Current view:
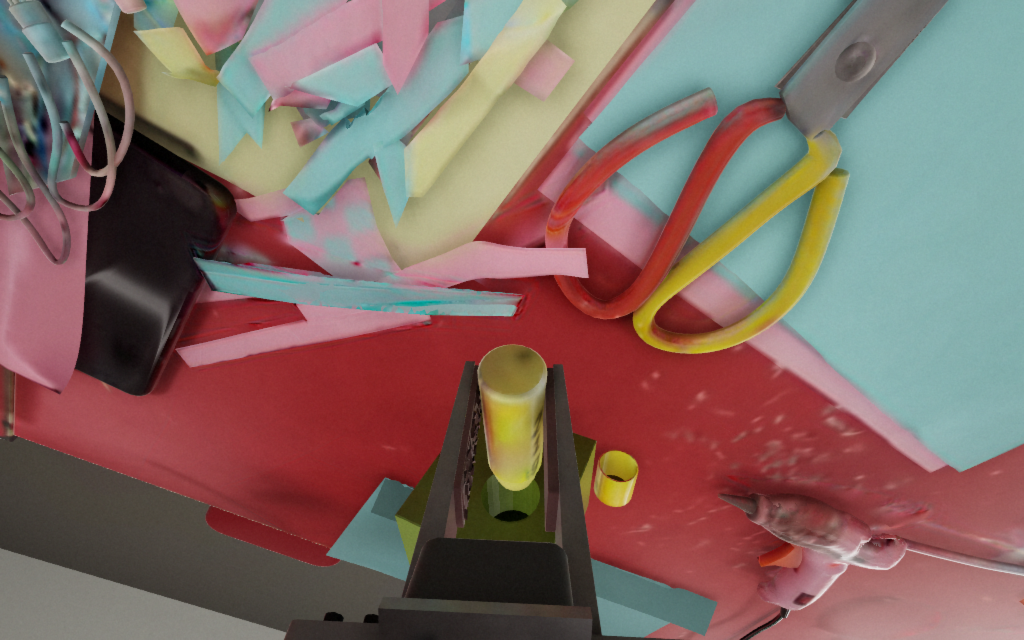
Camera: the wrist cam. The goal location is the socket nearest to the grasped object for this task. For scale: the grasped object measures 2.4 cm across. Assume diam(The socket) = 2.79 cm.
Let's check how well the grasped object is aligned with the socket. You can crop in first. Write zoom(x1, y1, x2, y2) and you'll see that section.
zoom(380, 320, 690, 630)
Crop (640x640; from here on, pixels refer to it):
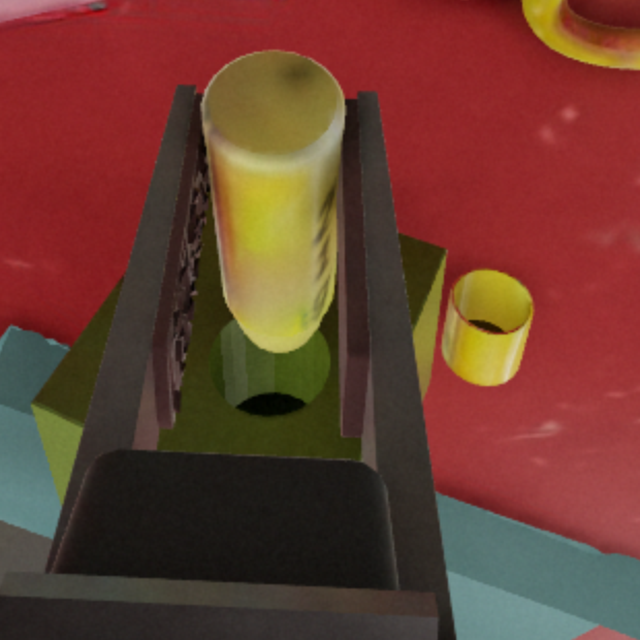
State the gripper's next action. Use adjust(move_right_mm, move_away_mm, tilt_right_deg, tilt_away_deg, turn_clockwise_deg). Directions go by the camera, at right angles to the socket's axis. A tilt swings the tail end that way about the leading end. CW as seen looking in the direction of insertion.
adjust(-2.6, -4.5, 0, 11, 0)
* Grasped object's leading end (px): (279, 315)
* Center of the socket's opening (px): (269, 359)
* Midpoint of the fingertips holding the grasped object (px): (275, 134)
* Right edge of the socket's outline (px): (330, 357)
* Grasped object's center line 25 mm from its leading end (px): (278, 264)
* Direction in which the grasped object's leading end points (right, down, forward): [0.02, 0.67, 0.74]
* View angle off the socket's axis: 33°
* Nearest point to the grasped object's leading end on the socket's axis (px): (268, 333)
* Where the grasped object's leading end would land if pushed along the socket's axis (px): (280, 342)
